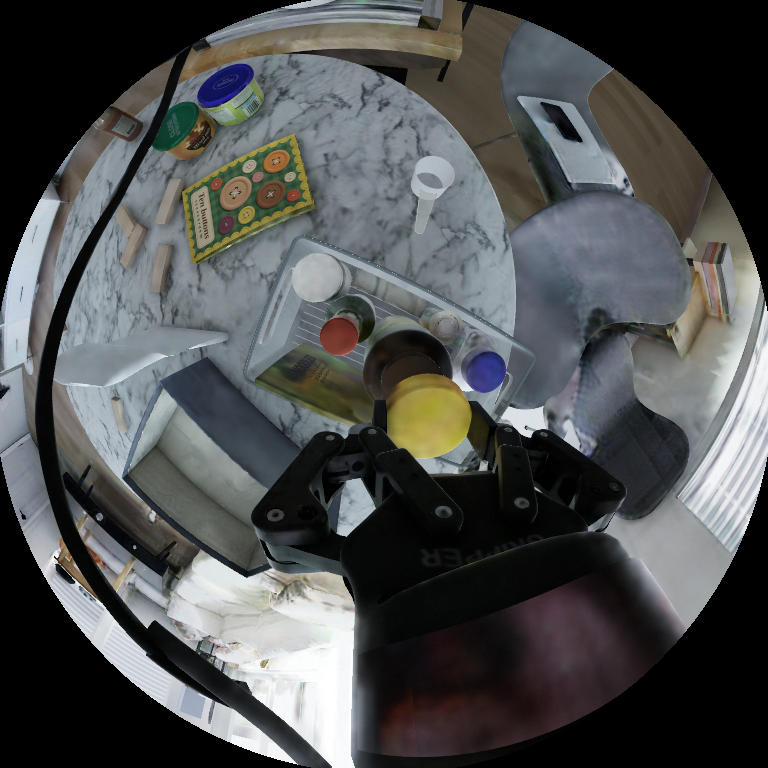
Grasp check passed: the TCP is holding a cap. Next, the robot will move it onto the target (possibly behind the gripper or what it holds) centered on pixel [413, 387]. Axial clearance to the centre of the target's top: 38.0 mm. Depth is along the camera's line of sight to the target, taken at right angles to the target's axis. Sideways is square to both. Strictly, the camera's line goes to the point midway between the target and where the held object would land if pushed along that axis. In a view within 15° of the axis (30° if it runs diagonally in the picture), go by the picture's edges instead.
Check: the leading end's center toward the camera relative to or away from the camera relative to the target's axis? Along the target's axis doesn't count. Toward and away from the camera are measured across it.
Away
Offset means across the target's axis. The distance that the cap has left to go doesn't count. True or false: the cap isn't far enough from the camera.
False
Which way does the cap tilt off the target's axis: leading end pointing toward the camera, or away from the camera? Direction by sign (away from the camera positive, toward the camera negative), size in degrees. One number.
-7.4
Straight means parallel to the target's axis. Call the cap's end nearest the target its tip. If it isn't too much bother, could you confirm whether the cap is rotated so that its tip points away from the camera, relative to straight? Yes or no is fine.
No
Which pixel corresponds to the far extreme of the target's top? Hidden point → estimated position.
(424, 413)
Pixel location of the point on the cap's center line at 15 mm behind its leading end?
(428, 426)
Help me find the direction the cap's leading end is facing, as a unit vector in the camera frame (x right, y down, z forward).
[-0.03, -0.47, 0.88]
